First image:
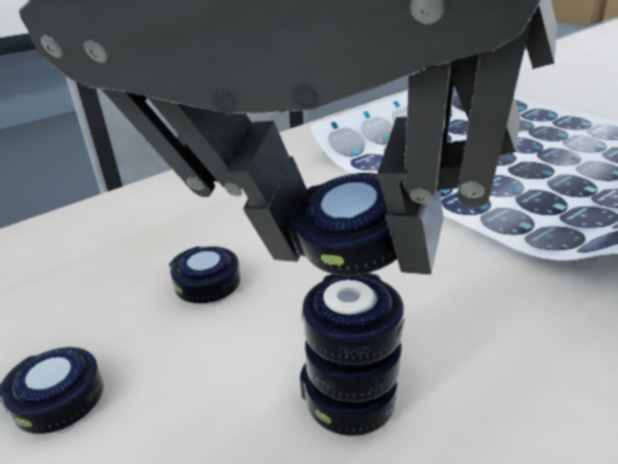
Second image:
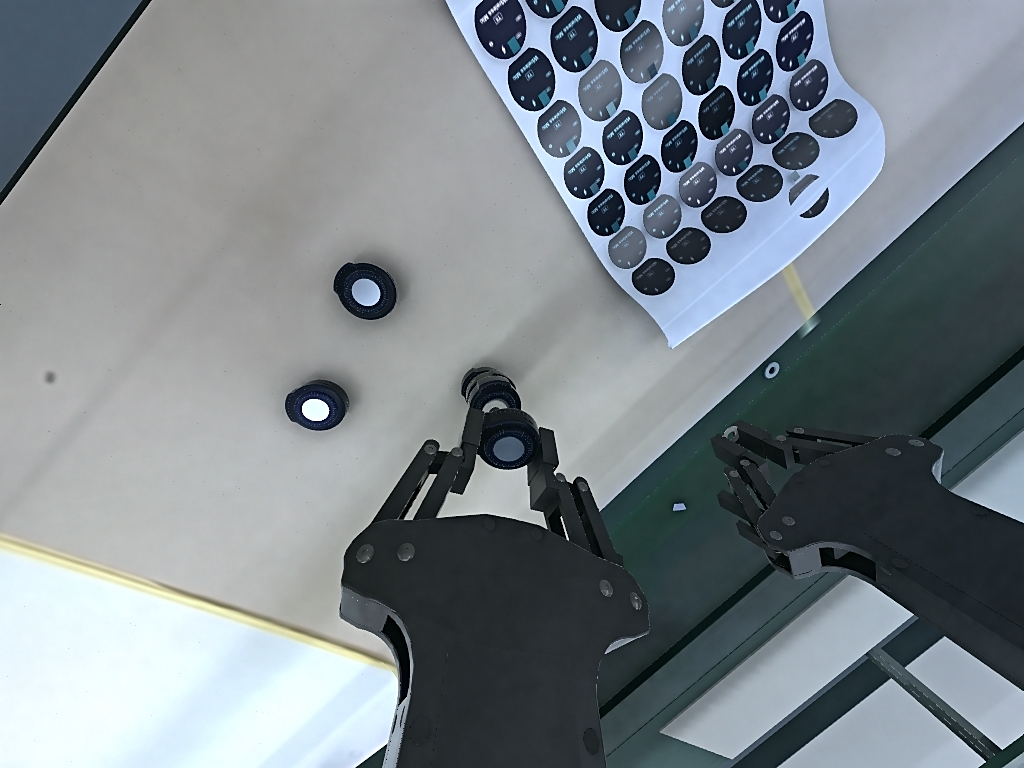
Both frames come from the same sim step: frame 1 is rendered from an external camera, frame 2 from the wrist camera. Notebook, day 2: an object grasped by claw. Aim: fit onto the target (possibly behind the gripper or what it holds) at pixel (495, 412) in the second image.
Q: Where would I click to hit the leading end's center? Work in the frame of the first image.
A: (354, 235)
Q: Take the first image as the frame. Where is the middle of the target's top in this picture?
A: (348, 294)
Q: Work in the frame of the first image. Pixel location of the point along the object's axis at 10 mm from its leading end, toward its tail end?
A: (346, 205)
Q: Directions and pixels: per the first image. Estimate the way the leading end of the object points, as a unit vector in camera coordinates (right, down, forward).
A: [0.25, 0.75, 0.62]
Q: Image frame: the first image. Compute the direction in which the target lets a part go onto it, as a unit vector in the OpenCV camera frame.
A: [0.06, 0.85, 0.52]
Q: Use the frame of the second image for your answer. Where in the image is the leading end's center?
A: (506, 432)
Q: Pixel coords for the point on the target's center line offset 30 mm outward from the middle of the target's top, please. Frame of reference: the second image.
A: (506, 440)
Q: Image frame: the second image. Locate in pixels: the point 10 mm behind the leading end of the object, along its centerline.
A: (506, 446)
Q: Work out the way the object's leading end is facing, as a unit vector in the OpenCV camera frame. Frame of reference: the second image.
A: [-0.03, -0.47, 0.88]
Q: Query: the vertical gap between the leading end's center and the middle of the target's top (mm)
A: 20.4
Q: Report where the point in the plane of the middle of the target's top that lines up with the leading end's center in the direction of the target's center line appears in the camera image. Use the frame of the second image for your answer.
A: (498, 414)
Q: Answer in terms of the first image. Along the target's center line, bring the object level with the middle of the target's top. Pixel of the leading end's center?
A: (355, 297)
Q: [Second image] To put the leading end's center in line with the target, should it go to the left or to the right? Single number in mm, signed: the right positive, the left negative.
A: -1.3
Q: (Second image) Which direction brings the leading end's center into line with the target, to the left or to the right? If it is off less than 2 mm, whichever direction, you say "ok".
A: ok
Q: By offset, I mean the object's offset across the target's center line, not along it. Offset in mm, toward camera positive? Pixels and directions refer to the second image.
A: -2.0 mm
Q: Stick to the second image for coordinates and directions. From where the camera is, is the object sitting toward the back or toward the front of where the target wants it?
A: back
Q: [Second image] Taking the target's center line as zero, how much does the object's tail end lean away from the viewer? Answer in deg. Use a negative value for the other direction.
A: 5
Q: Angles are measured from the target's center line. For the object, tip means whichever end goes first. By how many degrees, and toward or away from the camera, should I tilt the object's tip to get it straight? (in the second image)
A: 5 degrees, away from the camera.
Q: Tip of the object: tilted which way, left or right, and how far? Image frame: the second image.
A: 13° to the right
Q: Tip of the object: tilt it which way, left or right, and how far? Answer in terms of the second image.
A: 13° to the left
